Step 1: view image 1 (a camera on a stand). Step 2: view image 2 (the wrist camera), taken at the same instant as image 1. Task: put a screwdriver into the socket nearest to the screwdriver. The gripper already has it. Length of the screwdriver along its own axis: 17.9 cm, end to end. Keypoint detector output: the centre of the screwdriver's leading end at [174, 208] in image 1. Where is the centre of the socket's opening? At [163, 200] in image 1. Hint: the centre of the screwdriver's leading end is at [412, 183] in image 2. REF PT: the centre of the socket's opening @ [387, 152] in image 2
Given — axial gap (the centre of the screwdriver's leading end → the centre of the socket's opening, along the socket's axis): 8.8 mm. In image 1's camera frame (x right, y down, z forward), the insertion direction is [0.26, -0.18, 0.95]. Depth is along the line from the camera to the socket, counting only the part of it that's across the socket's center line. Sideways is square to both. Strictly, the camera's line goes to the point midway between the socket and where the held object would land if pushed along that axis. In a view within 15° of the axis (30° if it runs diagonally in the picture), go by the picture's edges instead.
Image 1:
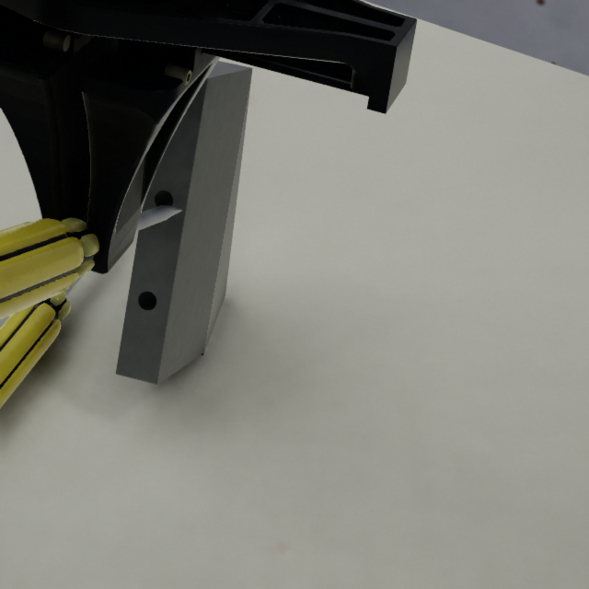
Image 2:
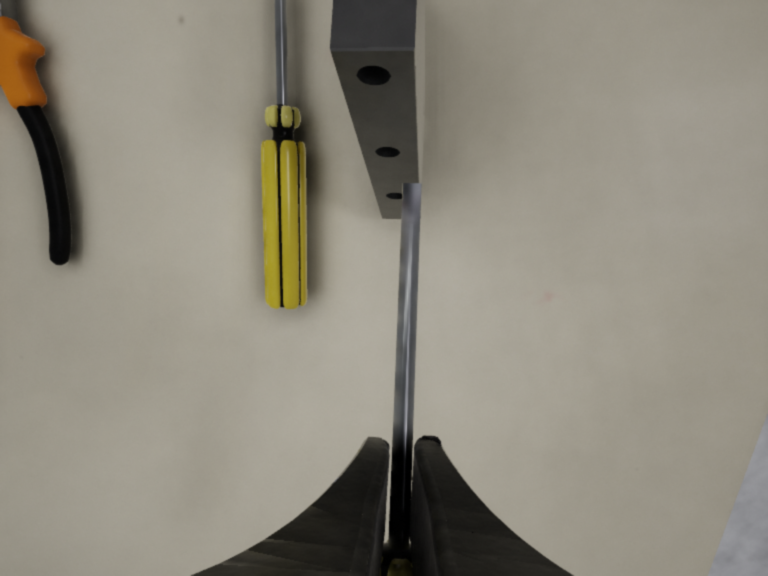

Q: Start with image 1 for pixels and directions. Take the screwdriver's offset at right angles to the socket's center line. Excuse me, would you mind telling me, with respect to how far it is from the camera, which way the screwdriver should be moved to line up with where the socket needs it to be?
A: Farther from the camera
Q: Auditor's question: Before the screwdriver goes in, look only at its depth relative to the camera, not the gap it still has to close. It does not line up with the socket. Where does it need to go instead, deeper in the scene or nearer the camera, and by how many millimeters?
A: Deeper in the scene, 5.7 mm
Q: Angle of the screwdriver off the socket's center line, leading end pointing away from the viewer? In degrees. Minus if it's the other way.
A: 1
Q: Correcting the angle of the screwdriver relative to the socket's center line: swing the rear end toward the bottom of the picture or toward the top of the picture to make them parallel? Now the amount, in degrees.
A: 1° down
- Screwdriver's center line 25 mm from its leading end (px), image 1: [149, 217]
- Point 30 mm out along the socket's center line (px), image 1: [132, 212]
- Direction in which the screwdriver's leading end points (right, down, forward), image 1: [0.25, -0.16, 0.95]
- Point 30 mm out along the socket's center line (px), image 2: [382, 261]
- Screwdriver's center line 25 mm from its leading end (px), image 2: [408, 275]
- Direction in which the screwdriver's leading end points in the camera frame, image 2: [0.04, -0.99, 0.16]
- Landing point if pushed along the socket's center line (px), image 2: [413, 152]
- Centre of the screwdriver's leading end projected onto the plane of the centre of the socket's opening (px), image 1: [183, 204]
